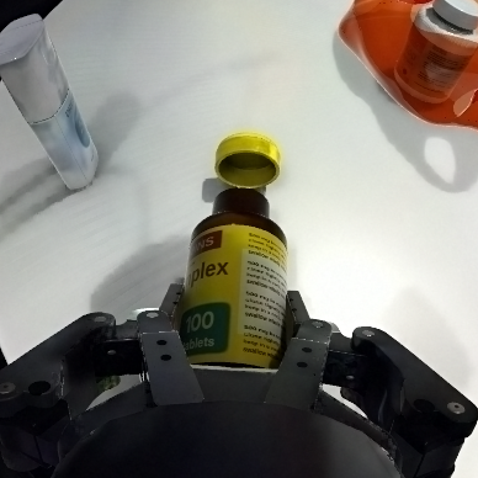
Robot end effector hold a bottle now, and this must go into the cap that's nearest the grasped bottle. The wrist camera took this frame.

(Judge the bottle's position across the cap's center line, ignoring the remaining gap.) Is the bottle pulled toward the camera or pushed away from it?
pulled
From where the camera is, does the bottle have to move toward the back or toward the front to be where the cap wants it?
back
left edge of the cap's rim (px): [217, 168]
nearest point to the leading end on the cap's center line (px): [244, 216]
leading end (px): [241, 207]
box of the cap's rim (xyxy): [218, 152, 276, 186]
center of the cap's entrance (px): [247, 170]
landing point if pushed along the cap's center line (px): [244, 160]
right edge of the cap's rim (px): [276, 172]
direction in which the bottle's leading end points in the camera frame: [0.06, -0.89, 0.46]
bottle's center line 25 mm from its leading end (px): [238, 243]
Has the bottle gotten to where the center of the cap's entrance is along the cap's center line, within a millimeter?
no
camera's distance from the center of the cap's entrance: 24.6 cm
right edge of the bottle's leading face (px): [269, 209]
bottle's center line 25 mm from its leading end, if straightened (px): [238, 248]
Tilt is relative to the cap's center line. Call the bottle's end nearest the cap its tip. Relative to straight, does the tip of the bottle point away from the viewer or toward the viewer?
away
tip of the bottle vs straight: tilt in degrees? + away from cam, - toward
+11°
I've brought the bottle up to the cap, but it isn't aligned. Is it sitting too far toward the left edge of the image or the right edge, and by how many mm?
The left edge, 2.2 mm
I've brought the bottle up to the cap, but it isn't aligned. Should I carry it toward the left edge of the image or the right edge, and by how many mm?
The right edge, 2.2 mm
